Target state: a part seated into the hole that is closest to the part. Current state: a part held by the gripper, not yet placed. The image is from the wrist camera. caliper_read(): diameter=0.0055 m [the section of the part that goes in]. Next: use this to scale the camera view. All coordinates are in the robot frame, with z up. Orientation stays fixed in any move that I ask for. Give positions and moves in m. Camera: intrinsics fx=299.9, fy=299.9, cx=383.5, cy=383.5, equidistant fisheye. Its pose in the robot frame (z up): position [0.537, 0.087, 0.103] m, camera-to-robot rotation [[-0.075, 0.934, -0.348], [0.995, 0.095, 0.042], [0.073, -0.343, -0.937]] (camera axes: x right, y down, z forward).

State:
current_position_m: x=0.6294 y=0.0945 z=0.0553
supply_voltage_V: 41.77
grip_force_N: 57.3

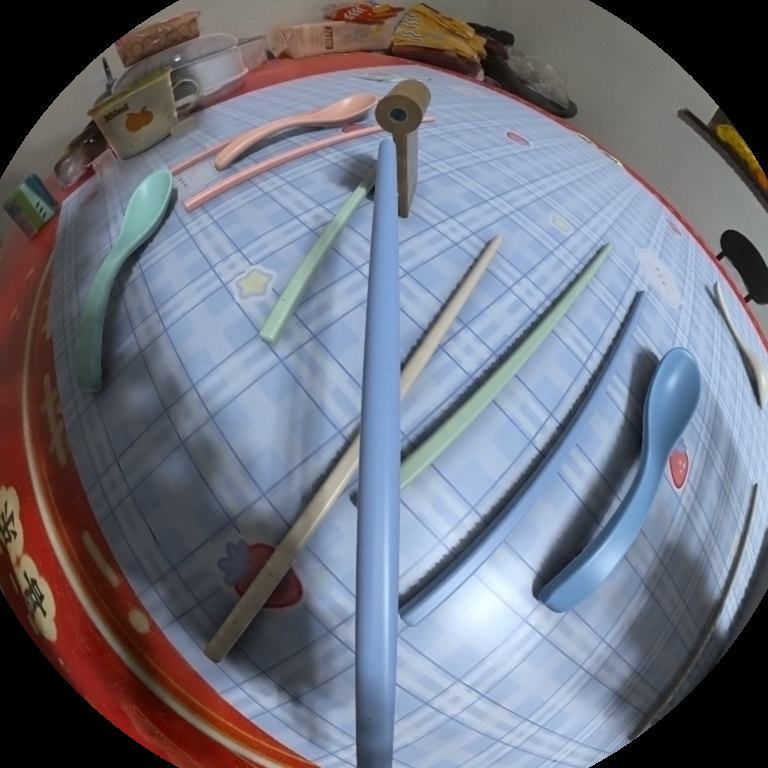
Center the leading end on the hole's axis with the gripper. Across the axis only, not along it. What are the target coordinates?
x=0.6290 y=0.0918 z=0.0529
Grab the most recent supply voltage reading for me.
41.77 V
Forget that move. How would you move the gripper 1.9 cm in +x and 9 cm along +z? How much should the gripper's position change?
x=0.0190 y=0.0000 z=0.0900
